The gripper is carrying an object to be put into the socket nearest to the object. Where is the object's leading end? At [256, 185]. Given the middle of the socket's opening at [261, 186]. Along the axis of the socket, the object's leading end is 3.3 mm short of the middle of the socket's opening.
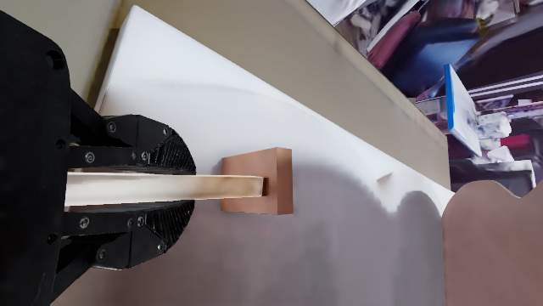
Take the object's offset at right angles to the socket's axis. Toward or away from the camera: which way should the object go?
Toward the camera

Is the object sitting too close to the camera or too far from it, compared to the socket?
Too far

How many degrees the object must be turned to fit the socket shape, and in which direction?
7° counterclockwise

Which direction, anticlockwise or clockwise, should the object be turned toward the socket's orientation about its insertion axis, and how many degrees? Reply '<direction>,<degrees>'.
anticlockwise,7

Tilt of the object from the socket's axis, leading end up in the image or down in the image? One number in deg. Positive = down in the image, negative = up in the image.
-1

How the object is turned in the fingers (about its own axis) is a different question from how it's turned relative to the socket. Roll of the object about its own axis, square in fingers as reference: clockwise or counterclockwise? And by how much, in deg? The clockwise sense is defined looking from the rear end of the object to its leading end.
6 degrees clockwise

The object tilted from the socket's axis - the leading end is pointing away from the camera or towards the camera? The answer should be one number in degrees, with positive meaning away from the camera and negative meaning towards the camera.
-2

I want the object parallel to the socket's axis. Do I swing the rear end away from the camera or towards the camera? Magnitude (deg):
2 degrees towards

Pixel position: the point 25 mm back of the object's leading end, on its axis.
[234, 185]

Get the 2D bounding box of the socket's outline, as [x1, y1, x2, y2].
[254, 175, 268, 196]

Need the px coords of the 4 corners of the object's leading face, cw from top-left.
[251, 175], [264, 177], [262, 196], [250, 193]

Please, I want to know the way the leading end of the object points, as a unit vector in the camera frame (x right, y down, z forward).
[0.76, 0.08, 0.65]

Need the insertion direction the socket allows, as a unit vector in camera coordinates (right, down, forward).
[0.73, 0.10, 0.67]

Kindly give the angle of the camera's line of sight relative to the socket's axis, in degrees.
49

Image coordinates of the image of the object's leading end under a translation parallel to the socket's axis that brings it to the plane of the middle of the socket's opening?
[259, 185]
